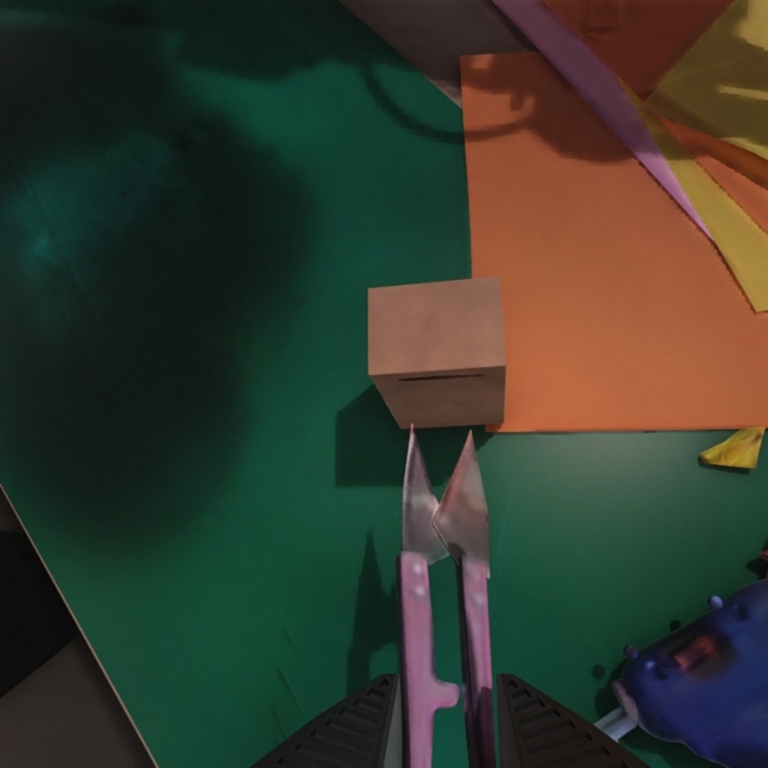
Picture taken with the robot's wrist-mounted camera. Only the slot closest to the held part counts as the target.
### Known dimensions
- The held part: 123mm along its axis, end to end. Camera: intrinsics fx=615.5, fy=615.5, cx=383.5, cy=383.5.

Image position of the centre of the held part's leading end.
(441, 427)
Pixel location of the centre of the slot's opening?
(441, 377)
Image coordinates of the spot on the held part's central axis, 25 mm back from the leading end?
(445, 501)
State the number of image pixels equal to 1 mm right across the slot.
3.1
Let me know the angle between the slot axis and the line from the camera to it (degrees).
70.6
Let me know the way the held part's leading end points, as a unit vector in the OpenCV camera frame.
[0.01, -0.85, 0.53]
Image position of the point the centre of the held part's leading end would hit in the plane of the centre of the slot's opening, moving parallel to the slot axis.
(439, 377)
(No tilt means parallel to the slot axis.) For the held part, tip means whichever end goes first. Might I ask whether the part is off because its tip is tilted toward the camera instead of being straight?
No
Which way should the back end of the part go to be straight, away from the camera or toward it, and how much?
Away from the camera, 13.2 degrees.
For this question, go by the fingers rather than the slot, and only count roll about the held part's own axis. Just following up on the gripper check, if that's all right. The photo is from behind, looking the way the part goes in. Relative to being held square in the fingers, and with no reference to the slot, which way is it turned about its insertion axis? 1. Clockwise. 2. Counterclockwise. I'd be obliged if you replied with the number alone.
1
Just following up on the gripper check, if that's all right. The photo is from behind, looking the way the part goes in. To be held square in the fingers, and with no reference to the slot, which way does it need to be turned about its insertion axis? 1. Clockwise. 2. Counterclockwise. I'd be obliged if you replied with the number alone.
2
